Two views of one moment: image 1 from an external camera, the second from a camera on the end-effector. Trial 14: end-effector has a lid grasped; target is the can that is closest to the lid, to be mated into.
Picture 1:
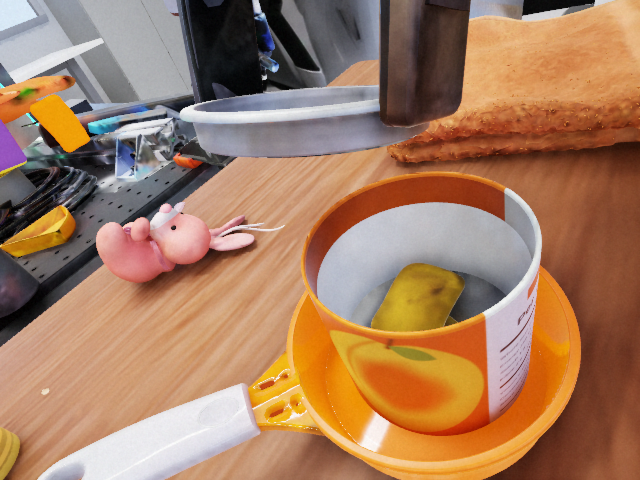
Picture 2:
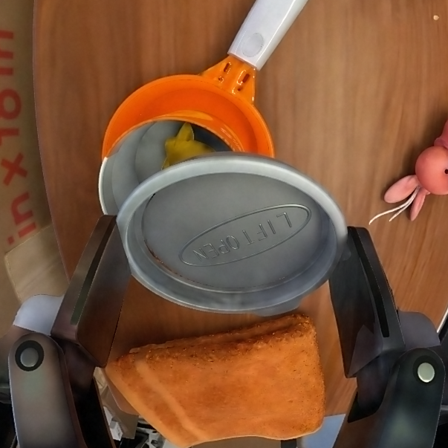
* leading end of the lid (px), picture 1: [313, 133]
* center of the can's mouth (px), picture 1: [408, 236]
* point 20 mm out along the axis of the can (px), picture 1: [396, 177]
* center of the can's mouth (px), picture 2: [171, 197]
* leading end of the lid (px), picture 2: [232, 235]
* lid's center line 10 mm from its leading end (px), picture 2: [231, 261]
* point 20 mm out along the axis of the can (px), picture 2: [160, 217]
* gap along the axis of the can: 30.1 mm
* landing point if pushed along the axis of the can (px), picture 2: [232, 200]
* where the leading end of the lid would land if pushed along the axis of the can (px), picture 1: [342, 217]

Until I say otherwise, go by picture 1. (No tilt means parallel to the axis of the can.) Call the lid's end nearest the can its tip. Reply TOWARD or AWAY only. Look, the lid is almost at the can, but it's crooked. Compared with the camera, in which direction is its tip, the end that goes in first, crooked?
TOWARD

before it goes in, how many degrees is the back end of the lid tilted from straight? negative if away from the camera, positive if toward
-14.8°

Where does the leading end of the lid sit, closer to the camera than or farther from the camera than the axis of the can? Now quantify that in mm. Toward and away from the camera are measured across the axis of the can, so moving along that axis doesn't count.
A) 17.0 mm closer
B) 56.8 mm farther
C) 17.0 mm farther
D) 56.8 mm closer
C

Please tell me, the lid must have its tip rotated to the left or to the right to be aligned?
To the right.

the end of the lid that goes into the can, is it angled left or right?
left

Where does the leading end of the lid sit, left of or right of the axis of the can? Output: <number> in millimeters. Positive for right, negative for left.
-17.2

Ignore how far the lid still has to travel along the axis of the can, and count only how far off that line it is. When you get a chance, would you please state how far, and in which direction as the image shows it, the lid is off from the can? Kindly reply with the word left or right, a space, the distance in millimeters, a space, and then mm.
left 17.2 mm

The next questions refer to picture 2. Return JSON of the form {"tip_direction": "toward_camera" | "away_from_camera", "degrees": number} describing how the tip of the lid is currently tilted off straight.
{"tip_direction": "toward_camera", "degrees": 19.6}

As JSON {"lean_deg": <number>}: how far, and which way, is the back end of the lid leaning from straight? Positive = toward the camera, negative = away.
{"lean_deg": -19.6}
